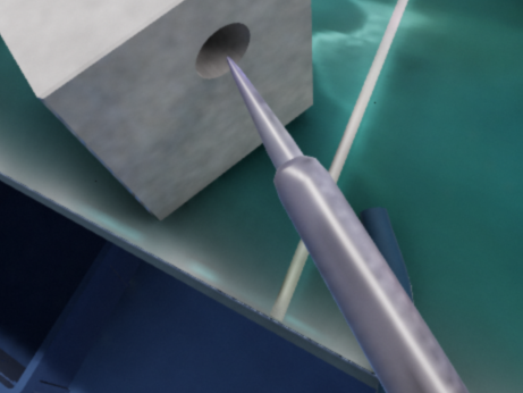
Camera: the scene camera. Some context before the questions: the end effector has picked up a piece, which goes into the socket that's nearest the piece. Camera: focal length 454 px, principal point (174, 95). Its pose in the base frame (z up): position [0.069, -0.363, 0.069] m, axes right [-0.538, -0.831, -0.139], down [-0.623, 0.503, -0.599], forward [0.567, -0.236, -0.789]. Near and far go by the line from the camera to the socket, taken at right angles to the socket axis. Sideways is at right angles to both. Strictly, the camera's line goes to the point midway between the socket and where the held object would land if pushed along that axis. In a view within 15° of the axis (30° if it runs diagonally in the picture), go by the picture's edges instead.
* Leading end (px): (227, 57)
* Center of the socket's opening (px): (223, 51)
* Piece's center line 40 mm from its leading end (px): (365, 288)
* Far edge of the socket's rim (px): (236, 64)
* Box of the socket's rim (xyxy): [195, 22, 250, 78]
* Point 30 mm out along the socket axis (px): (356, 178)
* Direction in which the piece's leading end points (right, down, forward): [-0.40, -0.80, 0.44]
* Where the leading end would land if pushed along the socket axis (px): (222, 52)
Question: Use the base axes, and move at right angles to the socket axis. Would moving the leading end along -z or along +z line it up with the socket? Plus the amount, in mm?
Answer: +z, 0.2 mm
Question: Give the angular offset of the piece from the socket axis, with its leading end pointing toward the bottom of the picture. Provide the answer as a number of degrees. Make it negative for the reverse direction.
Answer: -14
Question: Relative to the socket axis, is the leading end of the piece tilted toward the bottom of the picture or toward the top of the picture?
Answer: Up
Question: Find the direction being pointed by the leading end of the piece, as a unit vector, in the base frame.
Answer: [0.97, -0.17, 0.19]
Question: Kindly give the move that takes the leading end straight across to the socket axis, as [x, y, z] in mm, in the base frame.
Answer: [0.0, -0.1, 0.2]
